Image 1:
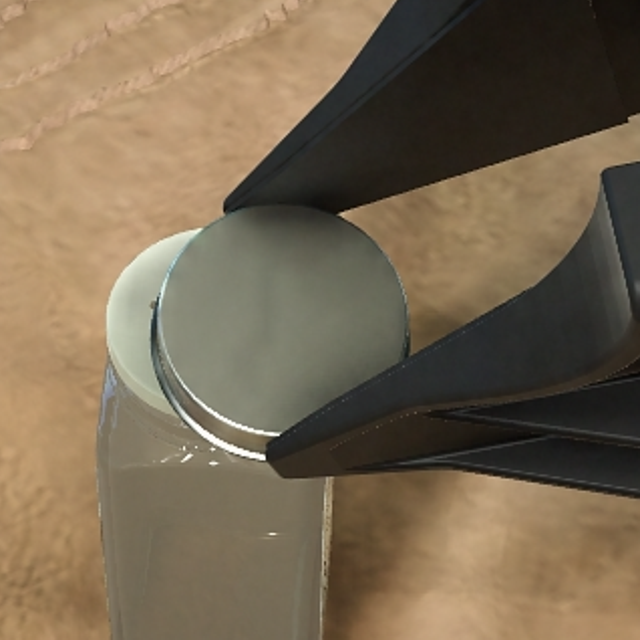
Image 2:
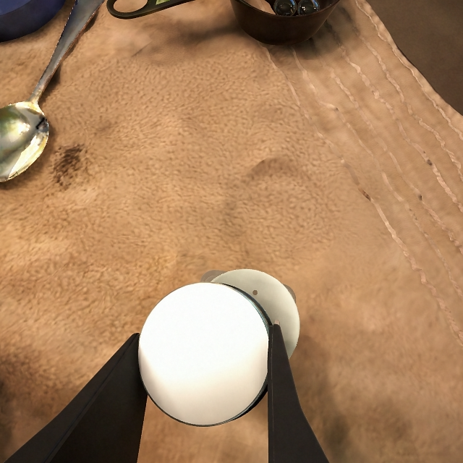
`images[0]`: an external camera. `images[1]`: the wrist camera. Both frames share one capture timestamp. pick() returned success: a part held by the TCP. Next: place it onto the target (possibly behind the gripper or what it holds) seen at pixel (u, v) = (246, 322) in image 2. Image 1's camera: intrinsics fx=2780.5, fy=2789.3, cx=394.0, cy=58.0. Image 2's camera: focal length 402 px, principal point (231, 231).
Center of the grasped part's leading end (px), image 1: (280, 340)
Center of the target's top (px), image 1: (216, 315)
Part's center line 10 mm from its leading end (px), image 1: (283, 318)
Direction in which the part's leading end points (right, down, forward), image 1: [-0.09, 0.45, 0.89]
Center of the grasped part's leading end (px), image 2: (210, 350)
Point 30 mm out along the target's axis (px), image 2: (255, 314)
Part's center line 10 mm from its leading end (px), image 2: (202, 351)
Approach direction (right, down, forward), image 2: [-0.06, 0.29, 0.96]
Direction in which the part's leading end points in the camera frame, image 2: [0.18, 0.26, 0.95]
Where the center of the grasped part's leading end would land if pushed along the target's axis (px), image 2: (210, 350)
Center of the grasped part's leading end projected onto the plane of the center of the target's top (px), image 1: (280, 369)

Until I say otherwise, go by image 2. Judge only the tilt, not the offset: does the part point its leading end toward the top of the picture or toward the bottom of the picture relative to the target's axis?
Up

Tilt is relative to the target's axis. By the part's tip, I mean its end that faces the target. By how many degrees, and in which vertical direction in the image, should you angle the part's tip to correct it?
2° down

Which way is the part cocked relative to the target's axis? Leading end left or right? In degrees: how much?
Right, 13°

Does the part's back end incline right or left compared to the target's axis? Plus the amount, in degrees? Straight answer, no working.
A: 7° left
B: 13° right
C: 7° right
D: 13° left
D

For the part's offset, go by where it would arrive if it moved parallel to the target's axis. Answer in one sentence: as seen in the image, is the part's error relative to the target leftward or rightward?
Its error is leftward.

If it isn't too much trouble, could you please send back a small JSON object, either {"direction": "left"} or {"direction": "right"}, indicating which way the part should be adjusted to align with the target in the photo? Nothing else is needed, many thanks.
{"direction": "right"}

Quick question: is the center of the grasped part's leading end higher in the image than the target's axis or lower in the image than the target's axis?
Lower

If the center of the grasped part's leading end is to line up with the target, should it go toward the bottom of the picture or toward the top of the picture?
Up
